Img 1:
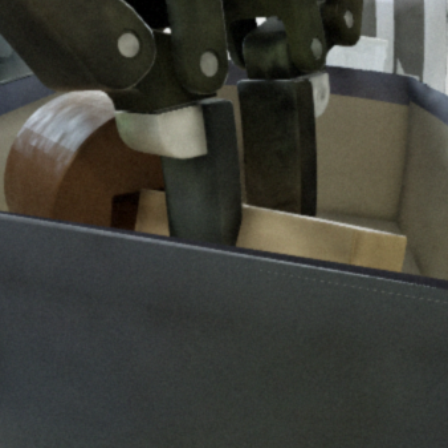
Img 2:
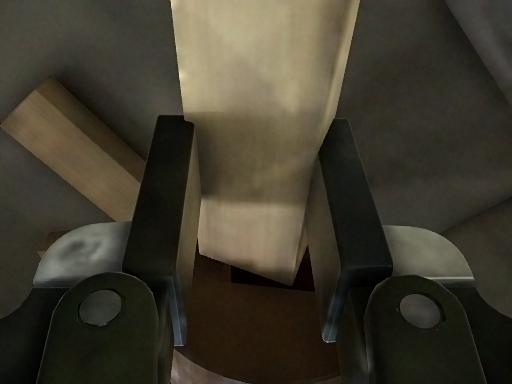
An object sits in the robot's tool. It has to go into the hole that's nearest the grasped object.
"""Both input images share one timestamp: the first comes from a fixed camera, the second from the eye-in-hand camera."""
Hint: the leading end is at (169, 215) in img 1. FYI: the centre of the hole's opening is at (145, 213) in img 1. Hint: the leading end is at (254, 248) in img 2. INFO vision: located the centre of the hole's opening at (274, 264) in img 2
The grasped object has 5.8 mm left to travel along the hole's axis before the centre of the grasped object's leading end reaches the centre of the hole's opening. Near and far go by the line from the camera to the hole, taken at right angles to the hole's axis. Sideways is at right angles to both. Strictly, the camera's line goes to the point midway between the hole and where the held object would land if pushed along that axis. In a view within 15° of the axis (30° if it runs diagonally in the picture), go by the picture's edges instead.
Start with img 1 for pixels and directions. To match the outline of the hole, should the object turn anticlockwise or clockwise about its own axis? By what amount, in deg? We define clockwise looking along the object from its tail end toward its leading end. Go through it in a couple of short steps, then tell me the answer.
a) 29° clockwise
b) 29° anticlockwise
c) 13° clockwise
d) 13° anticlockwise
Across its leading end, its midline runs from (165, 238) to (172, 192)
Matched to the hole, that would run from (169, 237) to (168, 192)
So it's rolled about 13° clockwise
Answer: d
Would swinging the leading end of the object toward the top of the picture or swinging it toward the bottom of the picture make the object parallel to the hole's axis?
up
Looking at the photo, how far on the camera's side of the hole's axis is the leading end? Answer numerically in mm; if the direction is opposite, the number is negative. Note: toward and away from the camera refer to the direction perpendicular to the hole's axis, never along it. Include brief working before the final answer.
Img 1: leading end at (169, 215), hole at (145, 213)
Img 2: leading end at (254, 248), hole at (274, 264)
Let g be the gap along the axis, d the offset away from img 1's camera, and s the offset downward in img 1
s ≈ -3.5 mm
In img 1 it looks 6.9 mm out along the axis: 0.67 g + 0.74 d + 0.01 s = 6.9
In img 2 it looks -5.4 mm across the axis (right is positive): -0.8 d + 0.6 s = -5.4
Solving: g = 5.8 mm, d = 4.1 mm
Answer: -4.1
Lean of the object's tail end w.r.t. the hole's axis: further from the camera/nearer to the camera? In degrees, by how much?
nearer, 10°
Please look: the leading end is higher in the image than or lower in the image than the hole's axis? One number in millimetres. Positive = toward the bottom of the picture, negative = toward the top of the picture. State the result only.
-3.5
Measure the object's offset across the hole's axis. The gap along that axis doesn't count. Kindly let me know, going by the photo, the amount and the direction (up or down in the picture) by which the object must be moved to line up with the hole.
Down, 3.5 mm
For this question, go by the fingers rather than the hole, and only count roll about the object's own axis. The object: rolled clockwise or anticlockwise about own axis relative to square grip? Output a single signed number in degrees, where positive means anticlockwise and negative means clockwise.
-22
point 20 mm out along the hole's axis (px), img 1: (183, 237)
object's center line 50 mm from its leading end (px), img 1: (285, 245)
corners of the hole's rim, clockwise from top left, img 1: (112, 195), (179, 184), (174, 229), (109, 243)
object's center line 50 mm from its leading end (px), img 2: (262, 95)
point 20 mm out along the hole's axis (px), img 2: (277, 205)
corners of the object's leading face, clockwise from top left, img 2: (221, 212), (308, 241), (291, 287), (198, 254)
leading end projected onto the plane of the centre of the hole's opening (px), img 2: (254, 264)
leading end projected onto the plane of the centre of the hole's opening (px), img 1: (158, 209)
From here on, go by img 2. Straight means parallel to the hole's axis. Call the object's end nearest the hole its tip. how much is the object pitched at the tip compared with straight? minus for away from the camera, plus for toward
-14°
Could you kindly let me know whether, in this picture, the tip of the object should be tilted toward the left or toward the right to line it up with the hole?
The tip should be tilted toward the right.
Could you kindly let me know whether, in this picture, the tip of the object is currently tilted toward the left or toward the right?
The tip is tilted toward the left.
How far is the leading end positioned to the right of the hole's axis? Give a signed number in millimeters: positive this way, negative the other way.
-5.4
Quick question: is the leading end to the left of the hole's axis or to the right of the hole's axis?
left
